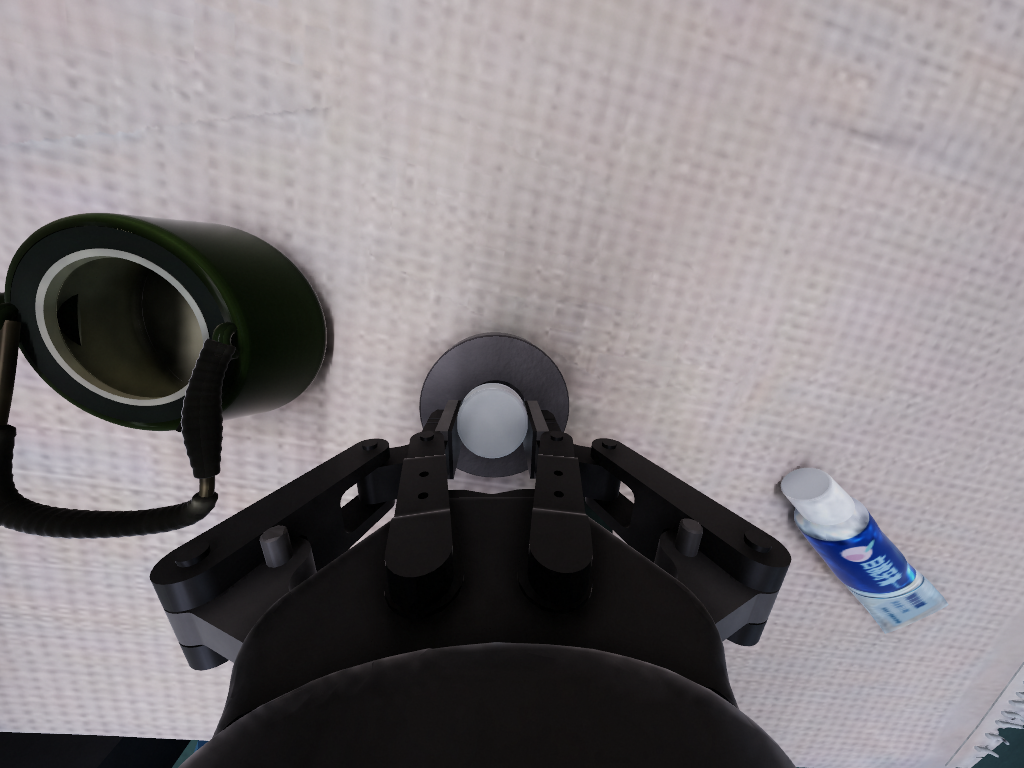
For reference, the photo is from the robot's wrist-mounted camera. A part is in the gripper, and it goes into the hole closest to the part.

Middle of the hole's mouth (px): (495, 410)
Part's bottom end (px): (492, 416)
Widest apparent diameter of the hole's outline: 62 px
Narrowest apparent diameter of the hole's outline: 59 px
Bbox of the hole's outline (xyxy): [464, 380, 526, 439]
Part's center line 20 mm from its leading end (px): (492, 422)
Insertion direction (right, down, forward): [-0.07, -0.24, 0.97]
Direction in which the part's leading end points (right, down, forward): [-0.06, -0.05, 1.00]
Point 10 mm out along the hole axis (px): (496, 416)
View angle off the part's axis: 9°
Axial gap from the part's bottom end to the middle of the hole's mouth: 1.5 cm
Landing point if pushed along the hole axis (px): (492, 407)

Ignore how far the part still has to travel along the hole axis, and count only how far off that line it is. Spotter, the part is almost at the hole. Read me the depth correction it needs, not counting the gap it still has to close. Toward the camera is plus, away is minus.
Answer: -2 mm

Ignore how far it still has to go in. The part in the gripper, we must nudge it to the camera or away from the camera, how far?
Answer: Away from the camera, 2 mm.

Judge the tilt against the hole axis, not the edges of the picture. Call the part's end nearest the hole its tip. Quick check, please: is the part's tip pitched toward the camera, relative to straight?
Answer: No

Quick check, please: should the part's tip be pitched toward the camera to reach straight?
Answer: Yes
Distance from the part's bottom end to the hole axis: 0.3 cm
